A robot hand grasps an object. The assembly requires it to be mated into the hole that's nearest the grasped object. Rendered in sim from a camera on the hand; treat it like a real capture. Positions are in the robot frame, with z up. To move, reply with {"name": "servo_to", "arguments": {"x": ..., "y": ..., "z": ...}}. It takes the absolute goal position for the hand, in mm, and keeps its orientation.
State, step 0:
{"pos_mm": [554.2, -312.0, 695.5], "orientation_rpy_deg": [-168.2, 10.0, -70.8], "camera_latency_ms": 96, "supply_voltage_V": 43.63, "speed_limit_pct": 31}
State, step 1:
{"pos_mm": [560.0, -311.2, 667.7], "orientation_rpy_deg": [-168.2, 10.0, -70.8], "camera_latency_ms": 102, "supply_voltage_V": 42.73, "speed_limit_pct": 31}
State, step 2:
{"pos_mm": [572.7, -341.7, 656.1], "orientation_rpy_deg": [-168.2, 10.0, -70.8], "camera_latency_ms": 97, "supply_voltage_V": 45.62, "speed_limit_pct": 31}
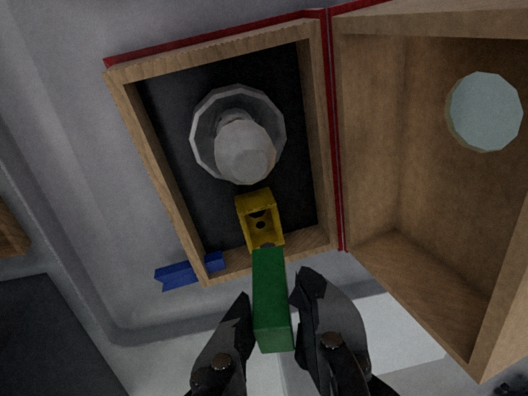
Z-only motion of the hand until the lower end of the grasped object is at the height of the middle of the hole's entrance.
{"name": "servo_to", "arguments": {"x": 572.7, "y": -341.7, "z": 633.0}}
